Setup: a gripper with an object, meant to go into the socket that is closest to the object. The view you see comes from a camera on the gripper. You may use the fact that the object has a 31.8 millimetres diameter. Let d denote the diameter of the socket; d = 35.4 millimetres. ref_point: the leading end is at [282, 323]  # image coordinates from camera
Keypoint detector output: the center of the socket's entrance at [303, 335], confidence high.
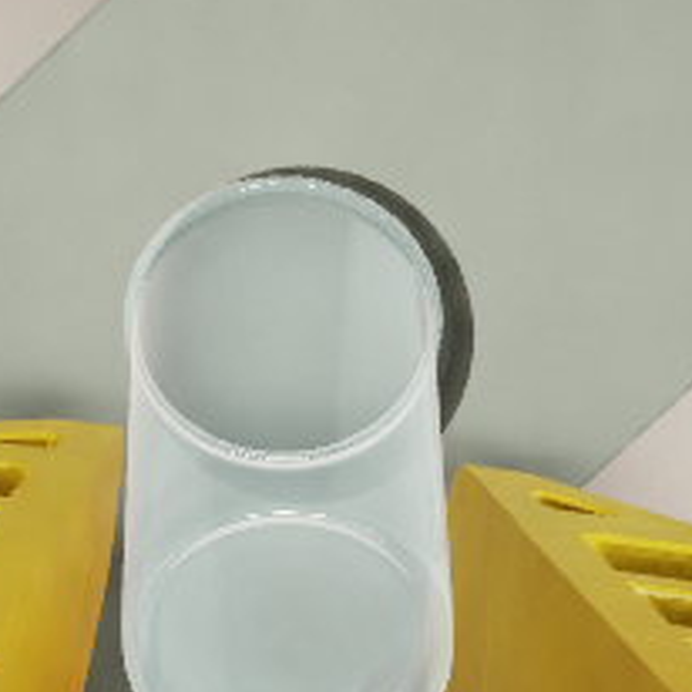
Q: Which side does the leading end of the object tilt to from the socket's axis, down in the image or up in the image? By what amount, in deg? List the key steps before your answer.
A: Leading end at [282, 323]
50 mm back along its center line: [286, 610]
If it were straight, that would be at [275, 347]
The difference has a component of 269.8 px down in the image
At about 13.81 px/mm, that's 269.8 / 13.81 = 19.5 mm
Its tail end leans asin(19.5 / 50) = 23° that way, so its leading end points up in the image
Final answer: up, 23 degrees

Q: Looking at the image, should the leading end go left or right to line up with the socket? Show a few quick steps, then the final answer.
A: Leading end at [282, 323], socket at [303, 335]
Gap along the axis ≈ 6.9 mm
Pushed straight in, it lands at [282, 321]
Its miss has a component of 20.6 px left
Scale that way ≈ 9.55 px/mm
Offset = 20.6 / 9.55 = 2.2 mm
Final answer: right

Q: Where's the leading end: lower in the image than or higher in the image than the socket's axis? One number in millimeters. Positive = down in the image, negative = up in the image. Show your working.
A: Leading end at [282, 323], socket at [303, 335]
Gap along the axis ≈ 6.9 mm
Pushed straight in, it lands at [282, 321]
Its miss has a component of 14.0 px up in the image
Scale that way ≈ 9.52 px/mm
Offset = 14.0 / 9.52 = 1.5 mm
Final answer: -1.5
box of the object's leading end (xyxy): [124, 174, 441, 461]
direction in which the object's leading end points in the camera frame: [0.06, -0.39, 0.92]
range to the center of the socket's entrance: 17.6 cm
